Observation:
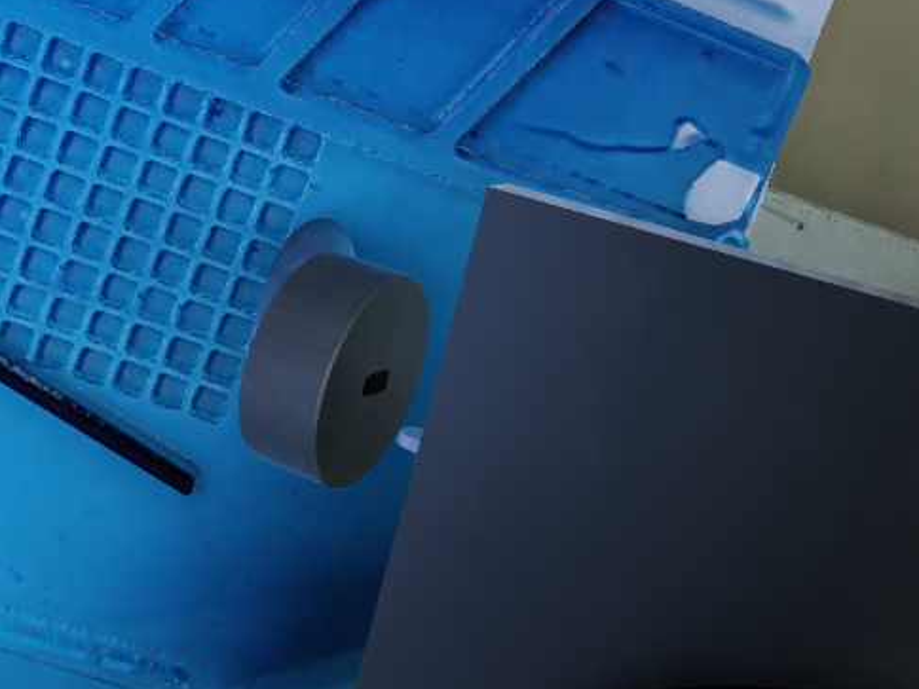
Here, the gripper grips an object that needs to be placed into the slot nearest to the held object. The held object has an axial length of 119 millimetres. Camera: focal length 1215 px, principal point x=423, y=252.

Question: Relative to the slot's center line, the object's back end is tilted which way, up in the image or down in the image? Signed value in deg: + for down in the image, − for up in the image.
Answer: -1
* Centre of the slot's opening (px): x=376, y=383
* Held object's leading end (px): x=401, y=433

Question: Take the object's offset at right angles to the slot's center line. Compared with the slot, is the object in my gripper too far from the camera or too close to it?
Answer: It's too close to the camera.

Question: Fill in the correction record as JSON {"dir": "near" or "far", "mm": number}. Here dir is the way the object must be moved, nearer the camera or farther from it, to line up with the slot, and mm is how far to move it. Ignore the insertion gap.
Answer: {"dir": "far", "mm": 8.0}

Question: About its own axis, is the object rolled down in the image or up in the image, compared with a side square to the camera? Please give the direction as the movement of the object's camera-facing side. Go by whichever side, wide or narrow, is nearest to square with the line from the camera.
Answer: Down
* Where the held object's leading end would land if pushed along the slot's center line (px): x=344, y=410
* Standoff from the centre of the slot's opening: 10.6 mm
